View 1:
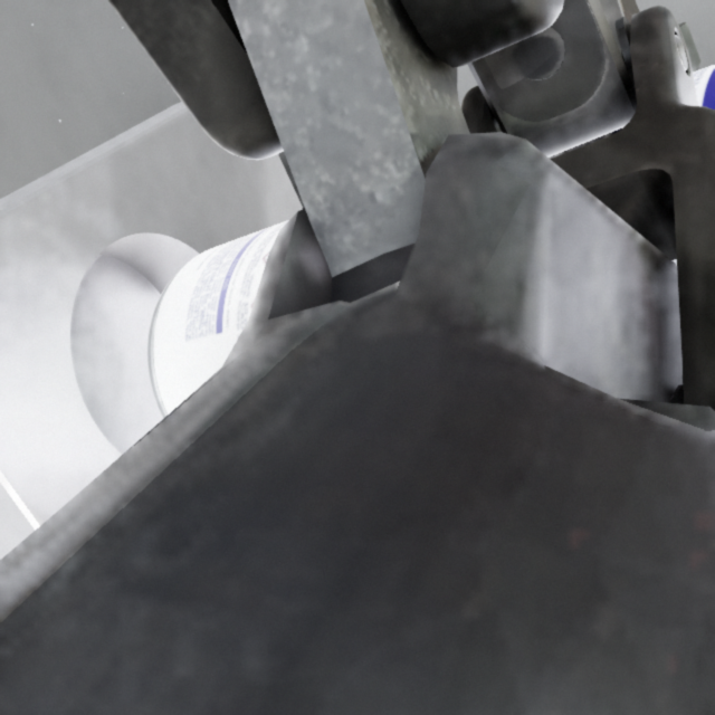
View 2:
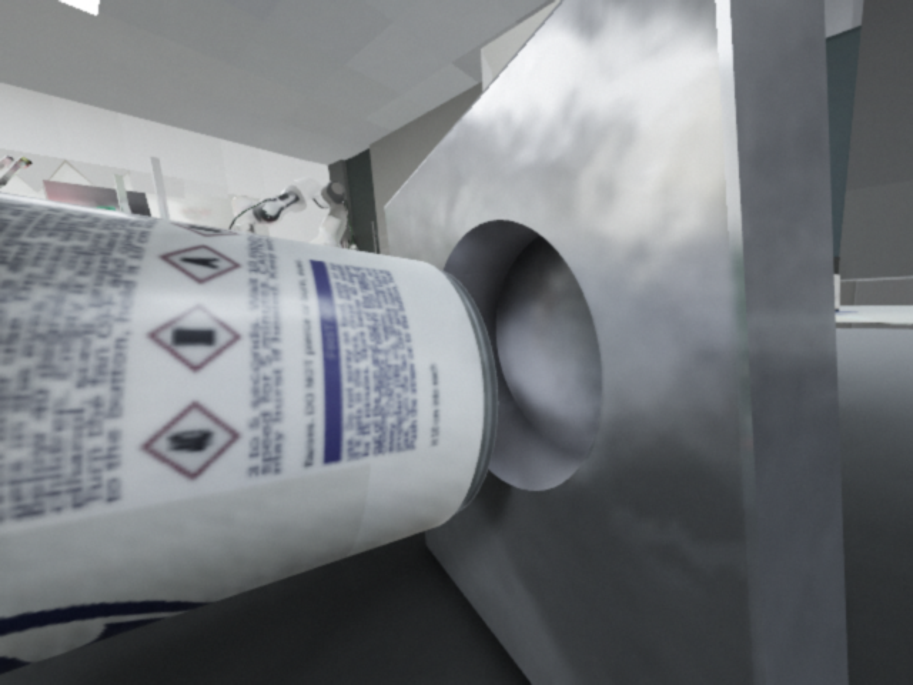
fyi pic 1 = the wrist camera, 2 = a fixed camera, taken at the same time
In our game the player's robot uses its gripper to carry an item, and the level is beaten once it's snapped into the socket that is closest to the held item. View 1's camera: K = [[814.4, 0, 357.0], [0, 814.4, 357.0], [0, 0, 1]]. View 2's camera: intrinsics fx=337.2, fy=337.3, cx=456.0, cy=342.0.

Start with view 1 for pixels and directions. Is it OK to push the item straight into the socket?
No. Swing the item's back end 10° further from the camera, pivoting on its leading end. Shift the item 6.3 mm toward the top of the picture and 9.5 mm nearer to the camera. Then slide it straight in.
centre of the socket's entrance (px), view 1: [171, 352]
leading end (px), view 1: [242, 363]
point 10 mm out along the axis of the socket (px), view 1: [200, 346]
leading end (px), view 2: [422, 387]
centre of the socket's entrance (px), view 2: [490, 356]
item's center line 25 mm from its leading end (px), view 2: [314, 395]
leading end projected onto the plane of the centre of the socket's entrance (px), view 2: [472, 377]
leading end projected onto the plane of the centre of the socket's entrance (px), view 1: [201, 371]
